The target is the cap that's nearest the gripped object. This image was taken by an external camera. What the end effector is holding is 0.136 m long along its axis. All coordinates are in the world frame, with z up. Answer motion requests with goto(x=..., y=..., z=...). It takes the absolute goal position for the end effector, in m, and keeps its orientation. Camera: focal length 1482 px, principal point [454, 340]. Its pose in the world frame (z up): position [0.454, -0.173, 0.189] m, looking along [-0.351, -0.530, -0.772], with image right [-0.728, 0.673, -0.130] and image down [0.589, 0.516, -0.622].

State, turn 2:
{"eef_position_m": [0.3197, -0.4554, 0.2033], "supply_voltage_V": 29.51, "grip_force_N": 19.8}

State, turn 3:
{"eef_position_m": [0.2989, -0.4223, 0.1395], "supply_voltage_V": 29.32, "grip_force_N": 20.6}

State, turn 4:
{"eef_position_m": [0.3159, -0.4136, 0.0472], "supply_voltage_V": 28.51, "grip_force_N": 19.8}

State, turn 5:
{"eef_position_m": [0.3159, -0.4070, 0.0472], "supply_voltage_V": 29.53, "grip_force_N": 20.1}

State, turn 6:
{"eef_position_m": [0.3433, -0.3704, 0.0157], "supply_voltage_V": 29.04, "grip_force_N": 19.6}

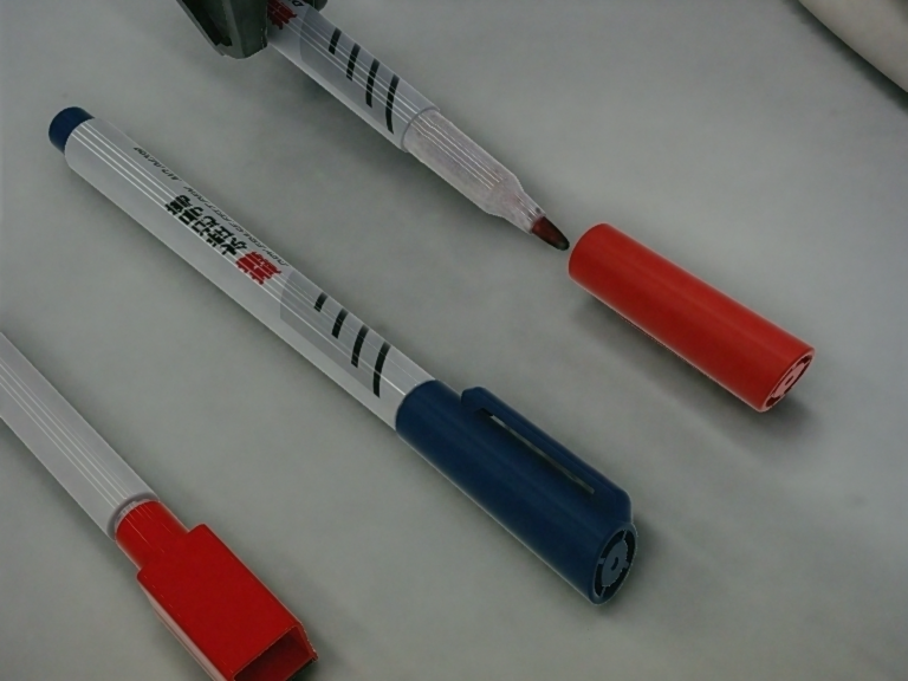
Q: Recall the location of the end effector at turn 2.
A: [0.3197, -0.4554, 0.2033]
